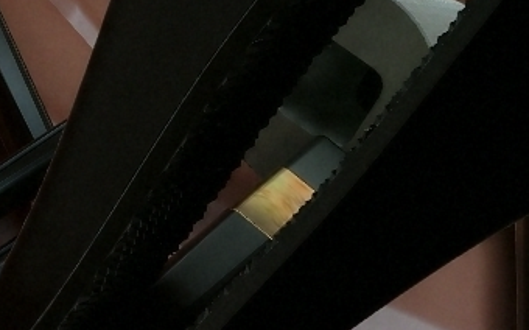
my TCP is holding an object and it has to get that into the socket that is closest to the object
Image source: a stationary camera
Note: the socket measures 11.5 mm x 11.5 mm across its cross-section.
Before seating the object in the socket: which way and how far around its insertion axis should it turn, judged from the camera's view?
counterclockwise 6.3°
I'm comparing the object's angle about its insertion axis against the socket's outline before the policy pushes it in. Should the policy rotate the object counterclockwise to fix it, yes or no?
Yes.
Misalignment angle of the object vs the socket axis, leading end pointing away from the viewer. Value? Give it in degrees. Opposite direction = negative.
1.0
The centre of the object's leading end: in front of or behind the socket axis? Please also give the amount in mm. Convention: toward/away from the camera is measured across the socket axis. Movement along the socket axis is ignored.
behind, 1 mm
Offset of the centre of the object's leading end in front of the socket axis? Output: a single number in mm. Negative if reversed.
-1
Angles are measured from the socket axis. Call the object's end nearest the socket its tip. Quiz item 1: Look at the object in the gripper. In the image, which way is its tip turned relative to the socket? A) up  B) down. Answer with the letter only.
A
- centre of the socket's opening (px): (328, 92)
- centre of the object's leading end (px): (325, 167)
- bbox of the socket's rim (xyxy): [268, 28, 390, 155]
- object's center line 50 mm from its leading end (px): (196, 285)
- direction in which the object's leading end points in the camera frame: [0.14, -0.24, 0.96]
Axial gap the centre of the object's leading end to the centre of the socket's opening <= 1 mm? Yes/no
yes
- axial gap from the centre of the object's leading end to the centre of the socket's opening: 1 mm
